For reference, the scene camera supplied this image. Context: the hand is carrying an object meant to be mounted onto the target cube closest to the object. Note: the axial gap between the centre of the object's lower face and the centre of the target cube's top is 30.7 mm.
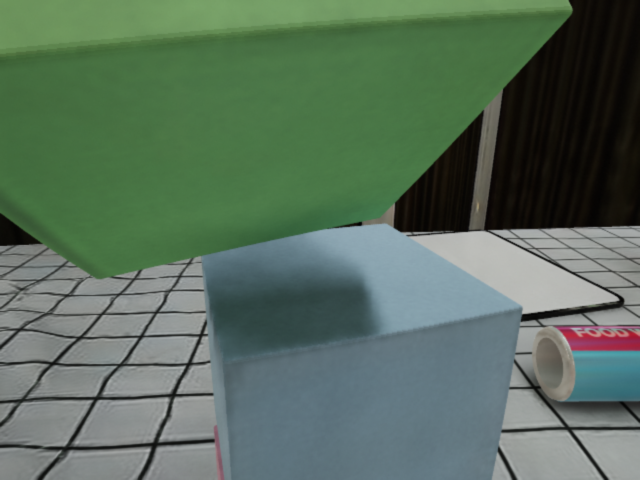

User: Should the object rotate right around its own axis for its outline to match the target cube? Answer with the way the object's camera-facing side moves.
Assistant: yes

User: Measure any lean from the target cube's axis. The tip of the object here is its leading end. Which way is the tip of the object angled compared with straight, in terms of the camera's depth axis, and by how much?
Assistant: Toward the camera, 34°

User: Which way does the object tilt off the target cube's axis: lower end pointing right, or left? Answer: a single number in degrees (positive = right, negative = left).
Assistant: 15

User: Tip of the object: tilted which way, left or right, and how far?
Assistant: 15° to the right

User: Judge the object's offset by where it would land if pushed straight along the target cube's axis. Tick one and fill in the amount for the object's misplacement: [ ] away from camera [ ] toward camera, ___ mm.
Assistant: Toward camera, 38.8 mm

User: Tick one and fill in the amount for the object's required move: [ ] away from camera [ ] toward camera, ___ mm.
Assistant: Away from camera, 38.8 mm

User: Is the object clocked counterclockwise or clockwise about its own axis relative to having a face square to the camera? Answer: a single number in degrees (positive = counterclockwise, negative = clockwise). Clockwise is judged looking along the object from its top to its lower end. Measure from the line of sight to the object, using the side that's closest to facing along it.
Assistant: 10
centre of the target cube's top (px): (333, 267)
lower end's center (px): (261, 191)
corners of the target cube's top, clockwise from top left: (196, 240), (386, 221), (529, 306), (220, 364)
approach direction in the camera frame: [-0.01, 0.94, 0.33]
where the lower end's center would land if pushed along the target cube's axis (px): (267, 344)
